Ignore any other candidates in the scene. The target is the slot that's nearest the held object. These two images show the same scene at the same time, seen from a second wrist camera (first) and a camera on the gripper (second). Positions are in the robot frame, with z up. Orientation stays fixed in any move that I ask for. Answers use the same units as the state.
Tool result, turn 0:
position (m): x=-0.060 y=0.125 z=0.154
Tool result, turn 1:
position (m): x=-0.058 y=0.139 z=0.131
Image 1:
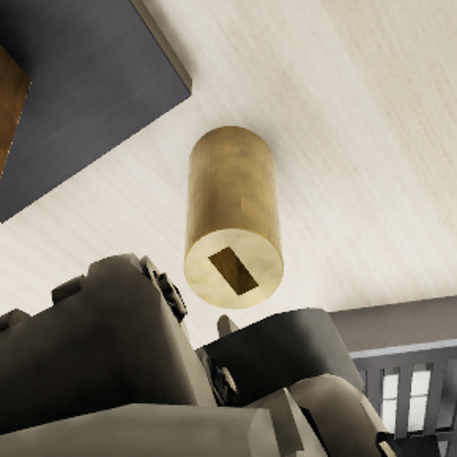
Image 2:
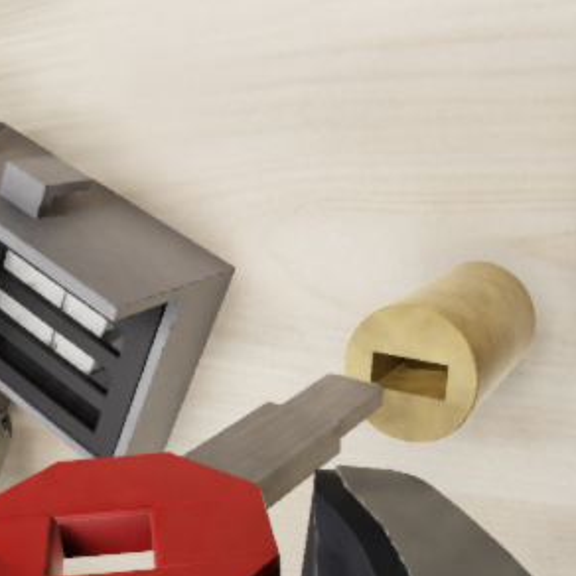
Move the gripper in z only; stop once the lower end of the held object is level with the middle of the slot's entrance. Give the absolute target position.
x=-0.058 y=0.139 z=0.114
